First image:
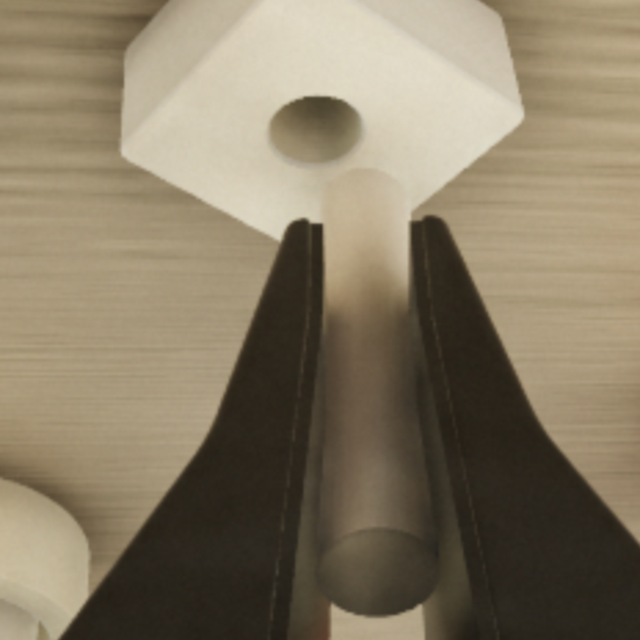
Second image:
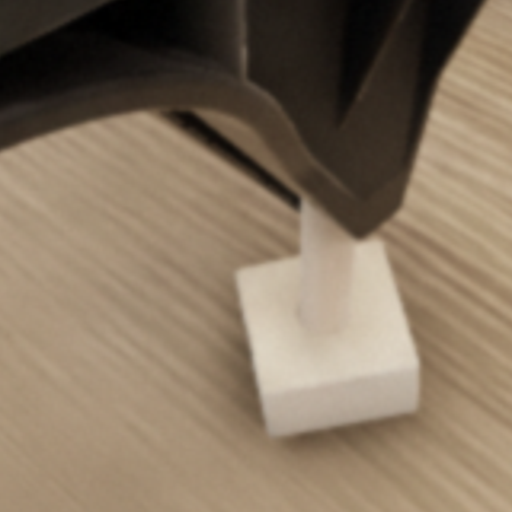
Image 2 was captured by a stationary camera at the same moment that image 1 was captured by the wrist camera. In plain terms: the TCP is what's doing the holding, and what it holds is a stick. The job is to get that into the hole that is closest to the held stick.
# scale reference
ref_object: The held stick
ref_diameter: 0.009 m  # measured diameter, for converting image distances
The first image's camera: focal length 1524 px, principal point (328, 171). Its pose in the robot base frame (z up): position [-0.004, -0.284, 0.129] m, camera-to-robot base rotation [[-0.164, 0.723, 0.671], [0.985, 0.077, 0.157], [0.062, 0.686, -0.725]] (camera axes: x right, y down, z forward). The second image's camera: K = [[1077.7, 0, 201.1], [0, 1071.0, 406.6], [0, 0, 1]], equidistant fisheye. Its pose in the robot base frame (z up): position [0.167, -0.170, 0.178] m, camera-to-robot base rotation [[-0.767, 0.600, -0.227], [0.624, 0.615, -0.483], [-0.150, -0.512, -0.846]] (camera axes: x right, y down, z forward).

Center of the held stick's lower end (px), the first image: (363, 205)
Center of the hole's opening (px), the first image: (316, 135)
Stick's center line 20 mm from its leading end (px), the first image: (368, 329)
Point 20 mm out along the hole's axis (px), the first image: (328, 285)
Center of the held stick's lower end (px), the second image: (325, 318)
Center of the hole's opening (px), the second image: (322, 310)
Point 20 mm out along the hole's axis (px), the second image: (315, 241)
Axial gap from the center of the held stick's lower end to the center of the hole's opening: 5.8 mm
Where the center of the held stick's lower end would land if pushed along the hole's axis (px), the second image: (327, 337)
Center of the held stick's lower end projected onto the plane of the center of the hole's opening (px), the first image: (359, 165)

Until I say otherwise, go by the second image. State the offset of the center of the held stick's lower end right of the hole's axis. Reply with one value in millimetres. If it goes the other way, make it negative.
0.3

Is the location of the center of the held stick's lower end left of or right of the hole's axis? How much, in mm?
0.3 mm right

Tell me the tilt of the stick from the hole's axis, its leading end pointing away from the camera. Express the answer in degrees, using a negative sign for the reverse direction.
-11

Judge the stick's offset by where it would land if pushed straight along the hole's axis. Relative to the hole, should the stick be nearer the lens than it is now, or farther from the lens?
Farther

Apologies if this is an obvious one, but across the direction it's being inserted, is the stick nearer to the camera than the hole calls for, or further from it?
nearer

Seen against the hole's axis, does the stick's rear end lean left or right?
Right

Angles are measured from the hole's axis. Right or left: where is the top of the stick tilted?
right
